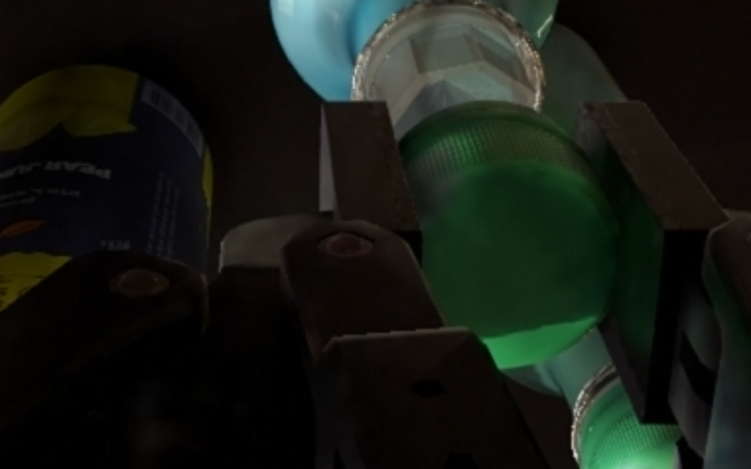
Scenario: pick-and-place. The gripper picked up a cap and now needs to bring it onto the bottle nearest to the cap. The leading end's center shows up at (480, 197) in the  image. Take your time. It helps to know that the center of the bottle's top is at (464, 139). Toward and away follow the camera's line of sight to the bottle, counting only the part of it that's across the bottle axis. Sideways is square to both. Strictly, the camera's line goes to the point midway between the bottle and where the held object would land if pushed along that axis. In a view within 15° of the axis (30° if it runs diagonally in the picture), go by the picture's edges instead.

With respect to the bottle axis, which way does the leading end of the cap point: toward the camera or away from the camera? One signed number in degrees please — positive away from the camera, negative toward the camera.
-1
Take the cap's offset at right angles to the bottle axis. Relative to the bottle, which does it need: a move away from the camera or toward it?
toward
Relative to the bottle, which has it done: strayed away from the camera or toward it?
away
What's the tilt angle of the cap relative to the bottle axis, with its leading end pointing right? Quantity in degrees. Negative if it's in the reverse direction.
-1
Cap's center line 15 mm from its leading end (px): (502, 255)
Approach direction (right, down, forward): [0.03, -0.41, 0.91]
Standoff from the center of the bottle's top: 13 mm
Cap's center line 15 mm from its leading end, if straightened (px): (500, 254)
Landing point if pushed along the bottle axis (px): (465, 155)
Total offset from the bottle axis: 2 mm
